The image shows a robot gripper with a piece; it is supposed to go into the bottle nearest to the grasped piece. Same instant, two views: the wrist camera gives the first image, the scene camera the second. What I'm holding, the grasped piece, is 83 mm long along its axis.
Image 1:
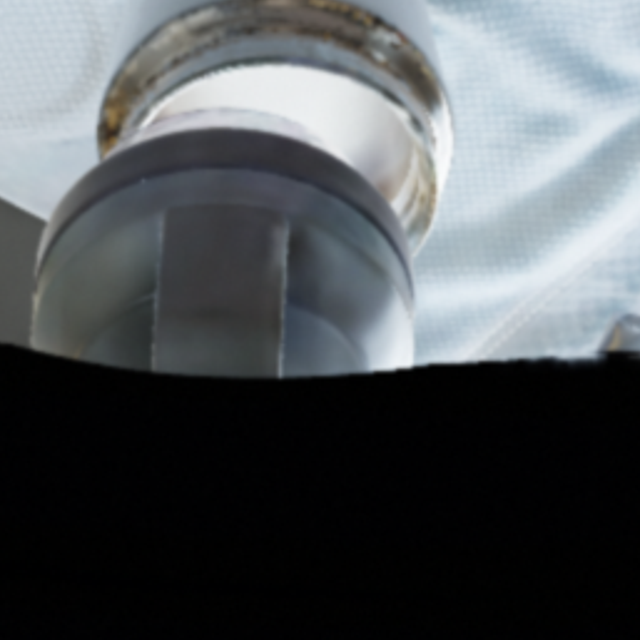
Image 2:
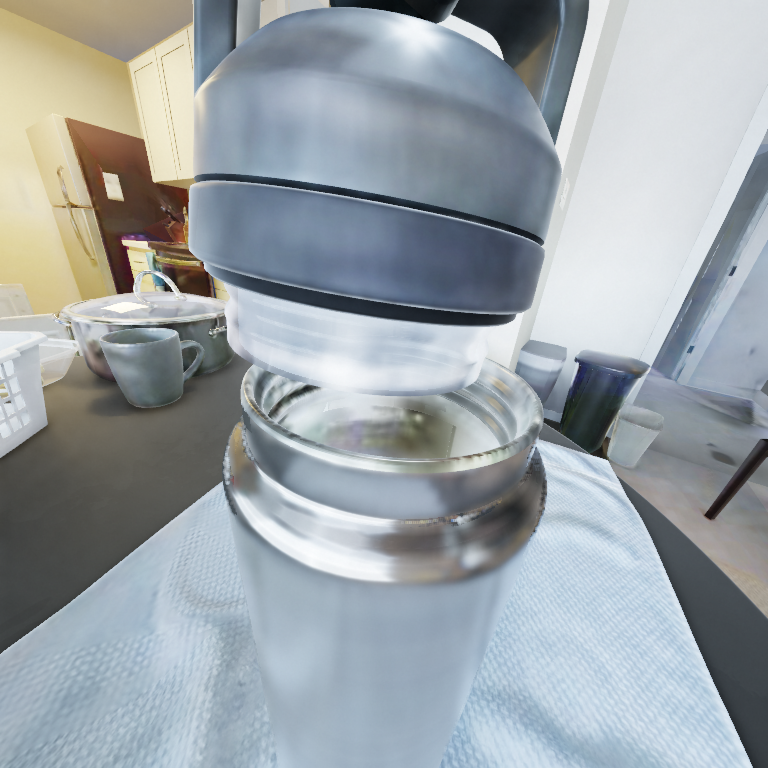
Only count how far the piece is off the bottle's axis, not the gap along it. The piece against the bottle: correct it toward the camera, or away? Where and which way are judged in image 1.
toward the camera

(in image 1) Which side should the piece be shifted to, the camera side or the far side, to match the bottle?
The camera side, 7 mm.

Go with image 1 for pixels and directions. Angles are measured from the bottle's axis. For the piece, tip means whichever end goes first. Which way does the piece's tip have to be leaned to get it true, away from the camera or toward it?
Toward

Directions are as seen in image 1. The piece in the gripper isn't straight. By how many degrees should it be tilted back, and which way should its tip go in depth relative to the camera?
5°, tip toward the camera

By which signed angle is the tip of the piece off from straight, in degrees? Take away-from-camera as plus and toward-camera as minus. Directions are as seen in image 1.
+5°

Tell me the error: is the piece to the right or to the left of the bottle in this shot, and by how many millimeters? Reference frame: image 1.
To the left, 11 millimeters

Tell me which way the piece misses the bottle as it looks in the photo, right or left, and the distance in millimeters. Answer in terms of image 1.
Left, 11 millimeters

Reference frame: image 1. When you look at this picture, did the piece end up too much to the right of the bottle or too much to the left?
left
